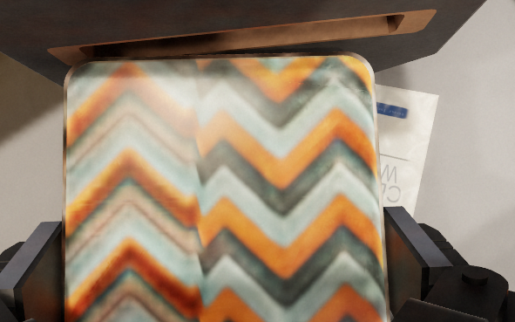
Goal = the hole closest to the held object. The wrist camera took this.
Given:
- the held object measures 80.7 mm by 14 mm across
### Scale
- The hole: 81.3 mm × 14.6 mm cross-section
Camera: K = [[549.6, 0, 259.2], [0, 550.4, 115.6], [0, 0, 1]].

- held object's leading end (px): (221, 59)
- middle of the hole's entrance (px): (242, 39)
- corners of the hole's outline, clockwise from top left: (76, 47), (406, 13), (394, 33), (96, 63)
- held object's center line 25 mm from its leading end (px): (223, 151)
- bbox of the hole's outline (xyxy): [76, 13, 406, 63]
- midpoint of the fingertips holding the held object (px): (226, 240)
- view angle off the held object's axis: 76°
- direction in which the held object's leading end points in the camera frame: [-0.04, -0.99, 0.14]
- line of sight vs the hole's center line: 72°
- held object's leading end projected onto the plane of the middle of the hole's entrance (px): (220, 50)
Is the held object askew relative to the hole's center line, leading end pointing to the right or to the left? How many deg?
3° right
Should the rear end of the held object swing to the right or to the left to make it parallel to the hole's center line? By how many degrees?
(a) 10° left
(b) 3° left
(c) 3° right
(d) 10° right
c
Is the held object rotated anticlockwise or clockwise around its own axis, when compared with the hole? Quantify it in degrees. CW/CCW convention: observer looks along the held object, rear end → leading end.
5° clockwise
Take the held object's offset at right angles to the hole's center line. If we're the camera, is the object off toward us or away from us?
away from us
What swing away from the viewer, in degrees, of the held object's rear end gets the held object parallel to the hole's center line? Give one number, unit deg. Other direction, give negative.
-2
